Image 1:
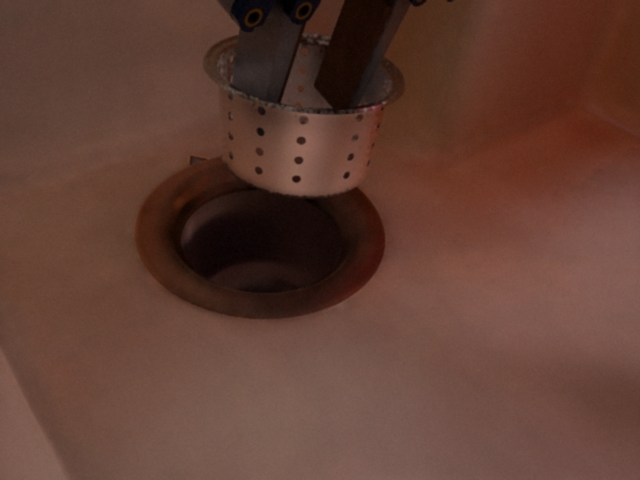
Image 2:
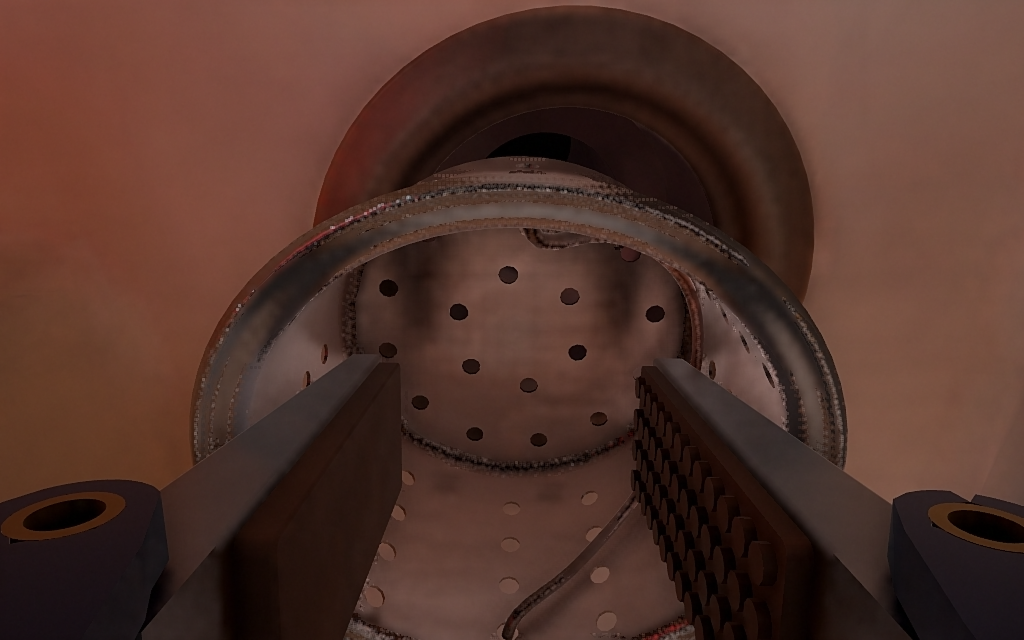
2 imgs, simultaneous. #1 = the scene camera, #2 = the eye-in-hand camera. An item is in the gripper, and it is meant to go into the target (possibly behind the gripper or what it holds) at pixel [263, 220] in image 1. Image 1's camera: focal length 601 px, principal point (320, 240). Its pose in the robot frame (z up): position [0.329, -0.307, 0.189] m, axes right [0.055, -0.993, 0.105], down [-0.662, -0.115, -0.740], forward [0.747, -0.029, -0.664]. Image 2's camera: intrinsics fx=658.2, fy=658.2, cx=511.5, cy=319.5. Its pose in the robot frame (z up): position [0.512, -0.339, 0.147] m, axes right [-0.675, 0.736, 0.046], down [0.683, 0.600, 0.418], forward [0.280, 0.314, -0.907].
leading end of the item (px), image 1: (295, 160)
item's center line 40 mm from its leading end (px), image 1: (305, 71)
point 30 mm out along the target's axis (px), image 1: (266, 166)
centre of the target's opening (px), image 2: (566, 285)
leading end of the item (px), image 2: (519, 331)
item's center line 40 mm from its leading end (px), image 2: (515, 483)
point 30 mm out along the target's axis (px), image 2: (586, 345)
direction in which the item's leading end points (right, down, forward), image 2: [0.02, -0.46, 0.89]
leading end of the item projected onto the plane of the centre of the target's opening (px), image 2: (511, 270)
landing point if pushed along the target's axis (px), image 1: (290, 215)
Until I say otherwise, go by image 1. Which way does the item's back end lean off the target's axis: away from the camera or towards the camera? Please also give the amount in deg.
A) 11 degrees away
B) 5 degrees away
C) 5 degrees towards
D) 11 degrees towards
B
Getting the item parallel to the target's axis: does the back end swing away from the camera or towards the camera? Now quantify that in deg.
towards, 5 degrees
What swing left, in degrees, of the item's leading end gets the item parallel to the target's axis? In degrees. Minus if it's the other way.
-1
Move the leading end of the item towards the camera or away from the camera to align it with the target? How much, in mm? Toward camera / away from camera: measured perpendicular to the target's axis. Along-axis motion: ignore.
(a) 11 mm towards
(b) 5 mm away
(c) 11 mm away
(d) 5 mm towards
d
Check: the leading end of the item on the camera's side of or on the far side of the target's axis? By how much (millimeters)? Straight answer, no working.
far side, 5 mm
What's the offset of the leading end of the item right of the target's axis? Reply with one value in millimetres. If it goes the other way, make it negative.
+12
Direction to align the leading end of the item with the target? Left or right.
left
